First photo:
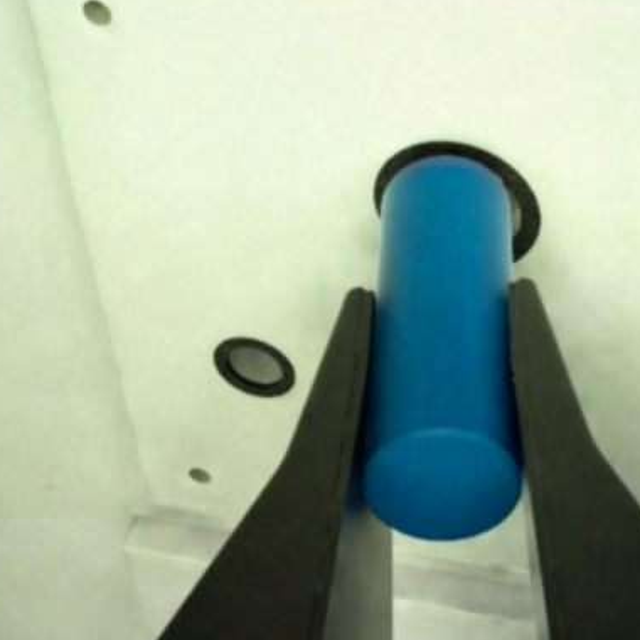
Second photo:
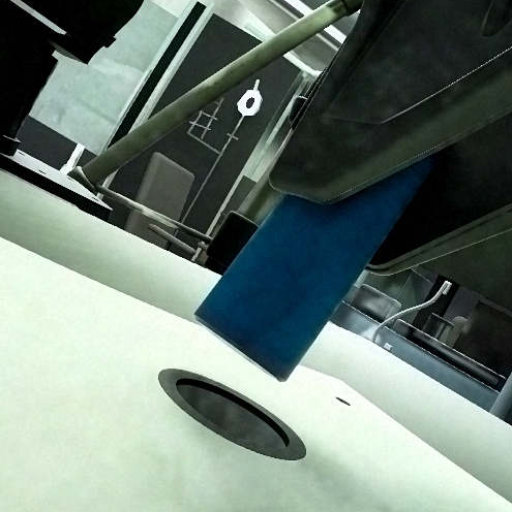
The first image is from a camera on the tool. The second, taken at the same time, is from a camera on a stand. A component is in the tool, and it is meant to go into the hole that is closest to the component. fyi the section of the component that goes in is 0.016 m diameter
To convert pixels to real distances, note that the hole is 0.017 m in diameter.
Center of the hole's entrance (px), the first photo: (456, 209)
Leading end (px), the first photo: (445, 206)
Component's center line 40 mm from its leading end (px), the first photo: (444, 427)
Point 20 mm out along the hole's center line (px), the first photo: (418, 315)
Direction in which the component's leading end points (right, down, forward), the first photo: [0.00, -0.63, 0.78]
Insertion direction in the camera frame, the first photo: [0.23, -0.69, 0.69]
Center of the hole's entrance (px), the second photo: (233, 412)
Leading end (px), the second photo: (237, 351)
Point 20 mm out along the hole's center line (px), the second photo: (306, 283)
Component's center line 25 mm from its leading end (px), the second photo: (338, 213)
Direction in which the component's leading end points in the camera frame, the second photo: [-0.57, 0.77, -0.30]
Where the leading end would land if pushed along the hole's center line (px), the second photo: (215, 391)
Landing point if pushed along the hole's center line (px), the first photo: (458, 173)
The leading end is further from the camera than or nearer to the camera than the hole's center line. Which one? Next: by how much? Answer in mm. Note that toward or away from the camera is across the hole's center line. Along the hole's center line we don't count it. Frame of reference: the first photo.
Nearer, 6 mm
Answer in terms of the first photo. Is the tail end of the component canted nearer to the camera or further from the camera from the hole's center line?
Nearer
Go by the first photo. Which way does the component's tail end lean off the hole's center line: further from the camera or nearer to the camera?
Nearer
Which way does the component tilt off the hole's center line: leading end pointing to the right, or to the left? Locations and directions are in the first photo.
Left
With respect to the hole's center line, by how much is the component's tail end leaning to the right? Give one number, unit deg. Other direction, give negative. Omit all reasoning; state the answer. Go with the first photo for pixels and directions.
11.3
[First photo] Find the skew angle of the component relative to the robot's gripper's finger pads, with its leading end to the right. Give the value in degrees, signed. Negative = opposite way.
-0.1
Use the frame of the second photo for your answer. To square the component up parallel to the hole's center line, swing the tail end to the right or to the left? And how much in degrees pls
Left, 6.7 deg
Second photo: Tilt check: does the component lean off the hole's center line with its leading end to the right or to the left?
Left
